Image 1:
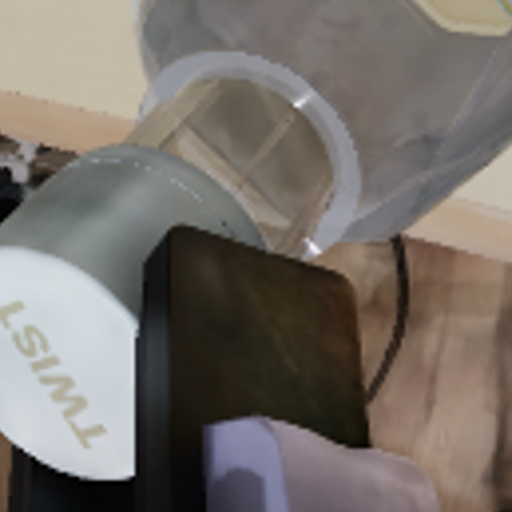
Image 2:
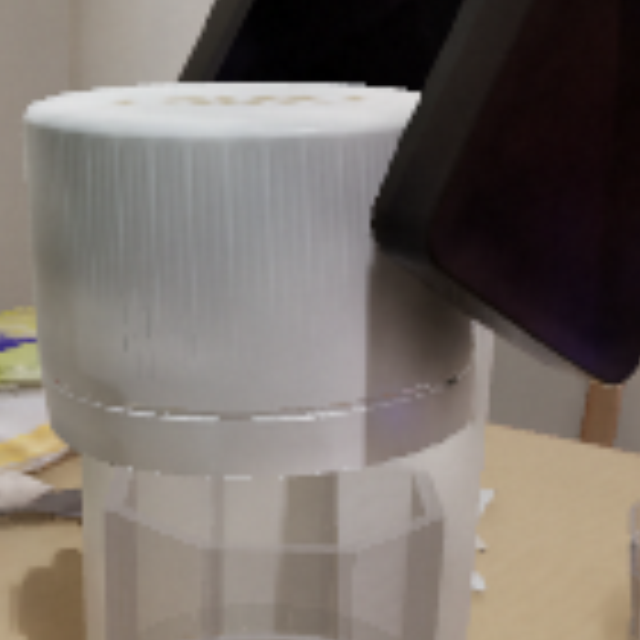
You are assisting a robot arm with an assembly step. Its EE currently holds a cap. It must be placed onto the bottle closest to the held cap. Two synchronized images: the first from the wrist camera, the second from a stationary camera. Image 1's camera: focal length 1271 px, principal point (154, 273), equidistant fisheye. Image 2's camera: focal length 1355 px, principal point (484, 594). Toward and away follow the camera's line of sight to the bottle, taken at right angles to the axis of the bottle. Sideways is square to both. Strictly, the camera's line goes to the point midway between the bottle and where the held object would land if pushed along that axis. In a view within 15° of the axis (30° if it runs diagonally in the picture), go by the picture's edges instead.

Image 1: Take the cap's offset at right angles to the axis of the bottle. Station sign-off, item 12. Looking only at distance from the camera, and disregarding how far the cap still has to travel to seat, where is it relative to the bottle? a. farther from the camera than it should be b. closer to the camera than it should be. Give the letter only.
b
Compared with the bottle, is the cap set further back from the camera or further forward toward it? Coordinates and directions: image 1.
Further forward
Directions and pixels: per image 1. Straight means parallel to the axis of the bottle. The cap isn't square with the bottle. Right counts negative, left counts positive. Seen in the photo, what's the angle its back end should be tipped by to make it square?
-5.0°
